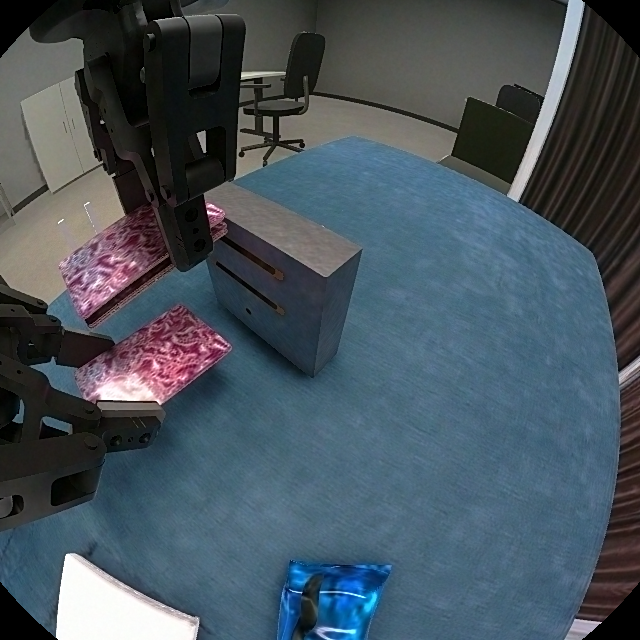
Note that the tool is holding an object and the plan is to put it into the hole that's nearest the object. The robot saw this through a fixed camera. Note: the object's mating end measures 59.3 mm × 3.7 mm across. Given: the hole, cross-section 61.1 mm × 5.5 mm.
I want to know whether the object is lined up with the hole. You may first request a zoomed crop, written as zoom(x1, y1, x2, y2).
zoom(60, 200, 350, 490)
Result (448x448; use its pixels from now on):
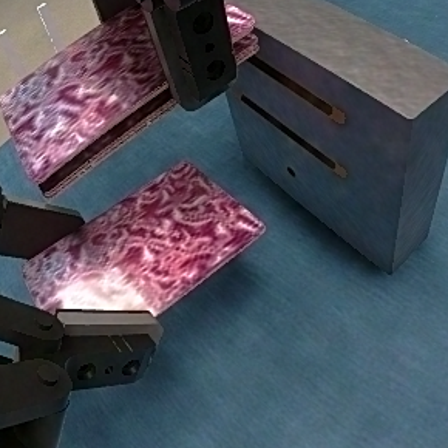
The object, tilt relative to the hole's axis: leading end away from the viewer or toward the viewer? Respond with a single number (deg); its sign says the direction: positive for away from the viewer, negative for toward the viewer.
8
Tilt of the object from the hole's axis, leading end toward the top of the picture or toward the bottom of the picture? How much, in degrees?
Down, 5 deg
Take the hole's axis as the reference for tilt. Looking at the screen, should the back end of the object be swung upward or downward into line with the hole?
downward
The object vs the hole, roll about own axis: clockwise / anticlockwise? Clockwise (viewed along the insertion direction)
Anticlockwise
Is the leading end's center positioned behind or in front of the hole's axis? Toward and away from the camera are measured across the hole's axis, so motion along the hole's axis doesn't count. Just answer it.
Behind
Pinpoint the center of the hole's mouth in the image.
(283, 128)
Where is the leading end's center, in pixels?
(222, 191)
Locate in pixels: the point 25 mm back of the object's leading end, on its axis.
(172, 224)
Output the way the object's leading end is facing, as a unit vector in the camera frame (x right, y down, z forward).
[0.60, -0.49, 0.63]
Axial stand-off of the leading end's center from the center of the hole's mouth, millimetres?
34 mm
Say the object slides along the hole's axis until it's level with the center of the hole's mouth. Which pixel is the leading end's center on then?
(284, 143)
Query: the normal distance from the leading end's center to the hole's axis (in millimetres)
10 mm
